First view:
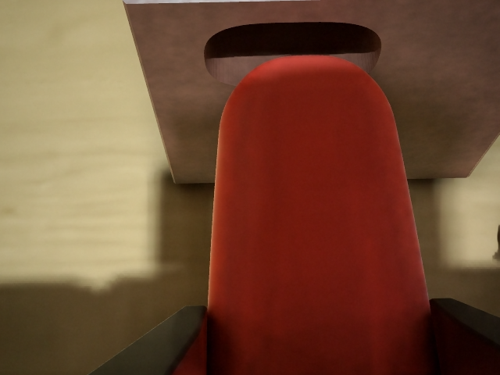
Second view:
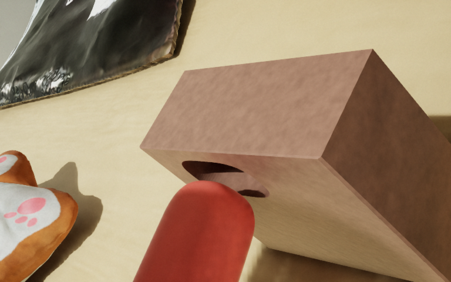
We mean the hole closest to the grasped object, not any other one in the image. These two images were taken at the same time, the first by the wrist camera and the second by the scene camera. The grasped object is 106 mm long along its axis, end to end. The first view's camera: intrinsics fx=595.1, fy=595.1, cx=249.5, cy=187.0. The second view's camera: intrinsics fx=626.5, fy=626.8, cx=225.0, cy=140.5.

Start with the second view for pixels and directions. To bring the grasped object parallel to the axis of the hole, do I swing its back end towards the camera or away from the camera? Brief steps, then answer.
If it were straight, the grasped object would be seen about 74° from end-on
It's seen about 78° from end-on
Its back end leans 78 - 74 = 4° away from the camera, so its leading end points towards the camera
Final answer: towards
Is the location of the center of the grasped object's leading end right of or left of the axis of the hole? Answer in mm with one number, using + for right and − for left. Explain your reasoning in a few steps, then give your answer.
Leading end at [222, 185], hole at [224, 179]
Gap along the axis ≈ 2.9 mm
Pushed straight in, it lands at [226, 178]
Its miss has a component of 1.8 px right
Scale that way ≈ 3.01 px/mm
Offset = 1.8 / 3.01 = 0.6 mm
Final answer: 0.6
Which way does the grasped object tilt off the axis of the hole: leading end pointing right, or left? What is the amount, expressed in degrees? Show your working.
Leading end at [222, 185]
30 mm back along its center line: [188, 272]
If it were straight, that would be at [179, 267]
The difference has a component of 10.6 px right
At about 3.17 px/mm, that's 10.6 / 3.17 = 3.3 mm
Its back end leans asin(3.3 / 30) = 6° that way, so its leading end points left
Final answer: 6° left
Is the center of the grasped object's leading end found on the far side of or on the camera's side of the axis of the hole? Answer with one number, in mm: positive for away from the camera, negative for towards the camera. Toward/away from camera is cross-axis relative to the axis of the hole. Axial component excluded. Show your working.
The second view: leading end at [222, 185], hole at [224, 179]
The first view: leading end at [302, 66], hole at [291, 57]
Let g be the gap along the axis, d the offset away from the second view's camera, and s the offset to the right in the second view
s ≈ 0.6 mm
In the second view it looks 2.3 mm out along the axis: 0.96 g + 0.28 d = 2.3
In the first view it looks 2.0 mm across the axis (right is positive): -0.87 d + 0.5 s = 2.0
Solving: g = 3.0 mm, d = -2.0 mm
Final answer: -2.0
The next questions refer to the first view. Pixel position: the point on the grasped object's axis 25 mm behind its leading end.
[309, 182]
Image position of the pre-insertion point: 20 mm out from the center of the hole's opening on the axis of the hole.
[296, 140]
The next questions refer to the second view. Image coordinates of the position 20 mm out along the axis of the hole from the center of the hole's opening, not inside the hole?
[196, 231]
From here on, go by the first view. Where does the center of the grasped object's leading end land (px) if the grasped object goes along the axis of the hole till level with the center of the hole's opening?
[301, 55]
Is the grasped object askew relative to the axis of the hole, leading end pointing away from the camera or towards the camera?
towards
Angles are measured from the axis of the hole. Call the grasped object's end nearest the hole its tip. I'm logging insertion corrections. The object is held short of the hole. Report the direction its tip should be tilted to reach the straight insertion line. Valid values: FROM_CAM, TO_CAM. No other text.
FROM_CAM
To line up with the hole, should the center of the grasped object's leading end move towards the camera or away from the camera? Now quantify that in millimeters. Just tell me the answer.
0.4 mm away
